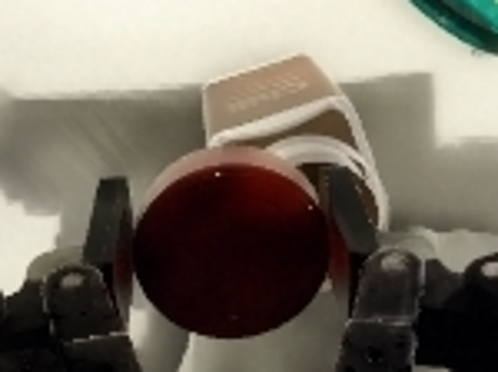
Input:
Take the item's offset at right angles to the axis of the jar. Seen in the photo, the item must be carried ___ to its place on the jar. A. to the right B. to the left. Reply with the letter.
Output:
A
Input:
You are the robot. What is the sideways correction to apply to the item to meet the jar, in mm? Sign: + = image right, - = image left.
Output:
+19.9 mm
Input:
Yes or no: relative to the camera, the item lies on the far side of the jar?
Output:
No
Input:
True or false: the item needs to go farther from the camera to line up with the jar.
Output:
True
